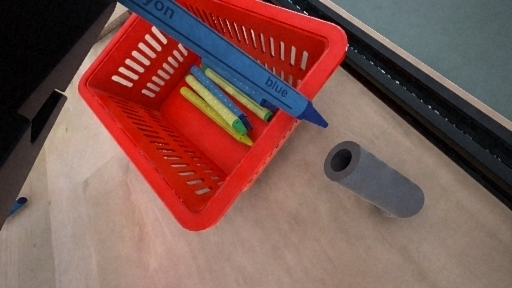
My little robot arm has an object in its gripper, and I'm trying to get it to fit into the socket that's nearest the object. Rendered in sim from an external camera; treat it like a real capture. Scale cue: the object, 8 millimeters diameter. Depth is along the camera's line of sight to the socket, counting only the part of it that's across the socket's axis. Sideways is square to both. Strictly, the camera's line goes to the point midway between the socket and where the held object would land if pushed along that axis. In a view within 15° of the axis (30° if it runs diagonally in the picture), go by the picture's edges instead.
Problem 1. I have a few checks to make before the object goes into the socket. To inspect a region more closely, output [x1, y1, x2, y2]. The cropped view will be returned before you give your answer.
[260, 80, 380, 200]
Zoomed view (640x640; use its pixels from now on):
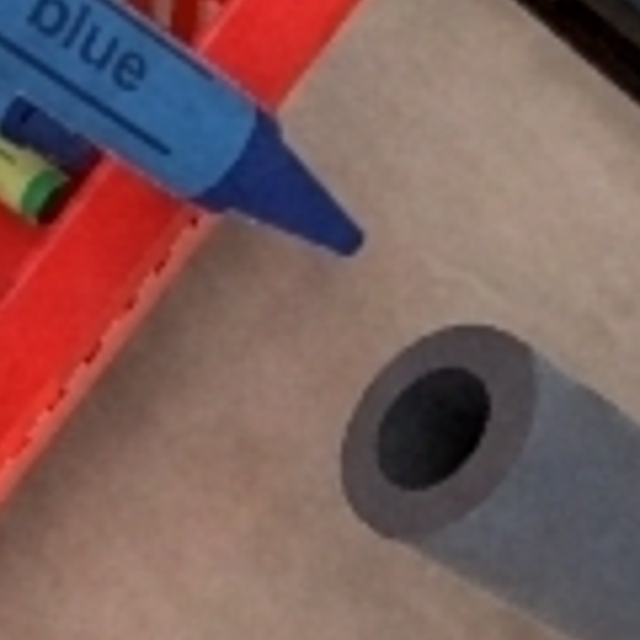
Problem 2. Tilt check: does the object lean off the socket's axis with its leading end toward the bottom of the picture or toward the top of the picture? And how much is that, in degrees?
0°
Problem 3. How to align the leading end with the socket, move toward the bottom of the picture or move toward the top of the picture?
Down
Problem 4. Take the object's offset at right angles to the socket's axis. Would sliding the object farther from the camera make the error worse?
Yes
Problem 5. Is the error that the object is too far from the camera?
Yes
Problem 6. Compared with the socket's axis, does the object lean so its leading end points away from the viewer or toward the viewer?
Away
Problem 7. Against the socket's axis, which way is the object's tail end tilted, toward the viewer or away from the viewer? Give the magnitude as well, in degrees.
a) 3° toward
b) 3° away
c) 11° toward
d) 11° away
a
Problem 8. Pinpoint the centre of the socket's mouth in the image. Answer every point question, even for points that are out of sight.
x=430, y=427
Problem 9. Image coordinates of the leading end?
x=356, y=245
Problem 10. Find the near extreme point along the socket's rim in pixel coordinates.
x=470, y=458
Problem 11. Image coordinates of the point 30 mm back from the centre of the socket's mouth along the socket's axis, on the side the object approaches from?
x=91, y=215
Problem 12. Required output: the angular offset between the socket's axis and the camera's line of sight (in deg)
49°
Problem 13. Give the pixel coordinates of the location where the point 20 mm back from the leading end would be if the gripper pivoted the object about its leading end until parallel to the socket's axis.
x=134, y=93
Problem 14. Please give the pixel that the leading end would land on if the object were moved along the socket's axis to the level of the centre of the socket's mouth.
x=453, y=312
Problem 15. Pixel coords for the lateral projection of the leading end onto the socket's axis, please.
x=326, y=362
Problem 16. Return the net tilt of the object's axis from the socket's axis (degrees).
3°
